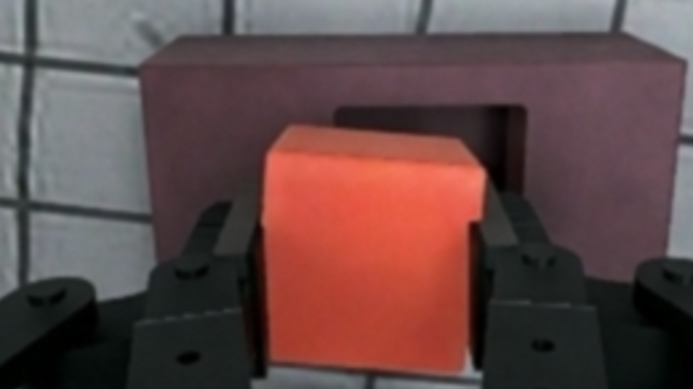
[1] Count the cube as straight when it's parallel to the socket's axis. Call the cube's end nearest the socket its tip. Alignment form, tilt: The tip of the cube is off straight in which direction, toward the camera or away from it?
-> The tip is off straight by 8° away from the camera.
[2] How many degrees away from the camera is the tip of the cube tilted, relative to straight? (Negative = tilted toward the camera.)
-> 8°
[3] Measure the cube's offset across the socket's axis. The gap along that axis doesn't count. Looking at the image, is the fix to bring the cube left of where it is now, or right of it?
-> The fix is to bring it right.
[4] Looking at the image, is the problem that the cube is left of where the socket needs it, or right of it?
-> It's left of it.
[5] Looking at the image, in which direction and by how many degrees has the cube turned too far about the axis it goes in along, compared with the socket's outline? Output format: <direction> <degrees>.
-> clockwise 5
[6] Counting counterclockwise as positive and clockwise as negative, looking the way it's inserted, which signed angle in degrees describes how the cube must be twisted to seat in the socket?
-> 5°
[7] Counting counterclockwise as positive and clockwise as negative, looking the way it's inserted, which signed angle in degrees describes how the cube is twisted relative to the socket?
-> -5°
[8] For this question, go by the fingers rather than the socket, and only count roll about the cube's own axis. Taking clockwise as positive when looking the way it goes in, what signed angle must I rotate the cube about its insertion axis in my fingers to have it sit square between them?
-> -7°
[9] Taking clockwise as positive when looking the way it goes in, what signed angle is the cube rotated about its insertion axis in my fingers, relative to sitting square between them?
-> 7°
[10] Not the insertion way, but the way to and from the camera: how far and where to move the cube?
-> 1 mm closer to the camera
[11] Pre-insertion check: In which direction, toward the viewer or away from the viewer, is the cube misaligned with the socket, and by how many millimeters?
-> Away from the viewer, 1 mm
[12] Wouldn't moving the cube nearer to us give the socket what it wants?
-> Yes
